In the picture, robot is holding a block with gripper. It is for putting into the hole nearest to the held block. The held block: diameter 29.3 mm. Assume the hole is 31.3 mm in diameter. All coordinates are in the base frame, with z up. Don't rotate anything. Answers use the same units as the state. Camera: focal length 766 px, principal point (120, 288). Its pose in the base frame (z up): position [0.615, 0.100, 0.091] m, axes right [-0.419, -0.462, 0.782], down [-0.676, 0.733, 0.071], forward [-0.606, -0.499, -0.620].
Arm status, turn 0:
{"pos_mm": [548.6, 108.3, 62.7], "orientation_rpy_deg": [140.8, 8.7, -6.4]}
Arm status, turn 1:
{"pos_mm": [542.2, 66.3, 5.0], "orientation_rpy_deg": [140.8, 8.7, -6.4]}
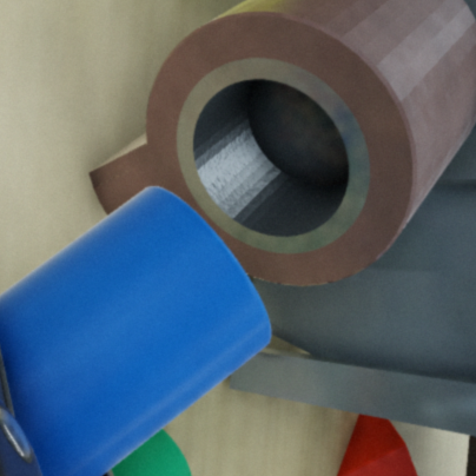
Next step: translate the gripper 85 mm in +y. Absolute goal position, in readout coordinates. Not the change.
[542.2, 151.3, 5.0]
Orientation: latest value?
[140.8, 8.7, -6.4]
